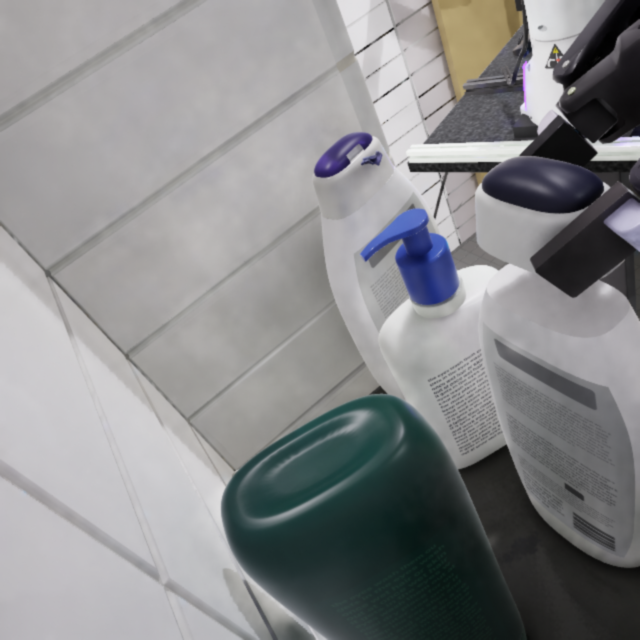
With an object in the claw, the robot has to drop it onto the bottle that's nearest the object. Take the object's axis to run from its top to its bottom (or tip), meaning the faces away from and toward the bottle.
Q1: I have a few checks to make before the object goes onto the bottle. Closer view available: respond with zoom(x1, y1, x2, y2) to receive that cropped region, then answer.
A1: zoom(330, 140, 640, 450)
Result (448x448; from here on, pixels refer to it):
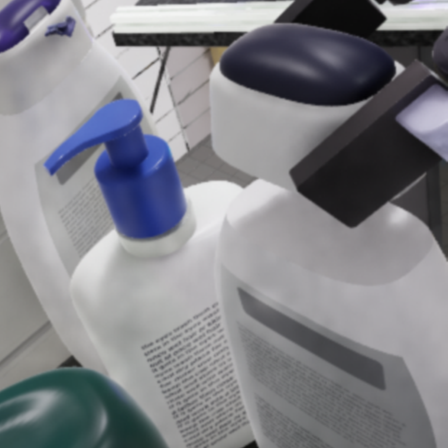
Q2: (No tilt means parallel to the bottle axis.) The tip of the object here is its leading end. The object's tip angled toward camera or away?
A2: toward
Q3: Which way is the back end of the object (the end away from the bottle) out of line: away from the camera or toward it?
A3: Away from the camera
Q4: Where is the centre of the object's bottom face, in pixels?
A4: (312, 149)
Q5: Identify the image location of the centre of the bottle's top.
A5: (321, 224)
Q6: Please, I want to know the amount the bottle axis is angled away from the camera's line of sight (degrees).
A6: 46
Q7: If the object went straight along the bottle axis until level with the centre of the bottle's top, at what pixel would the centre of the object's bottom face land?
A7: (324, 219)
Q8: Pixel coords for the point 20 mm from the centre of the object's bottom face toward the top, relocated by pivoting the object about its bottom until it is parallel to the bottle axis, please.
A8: (301, 89)
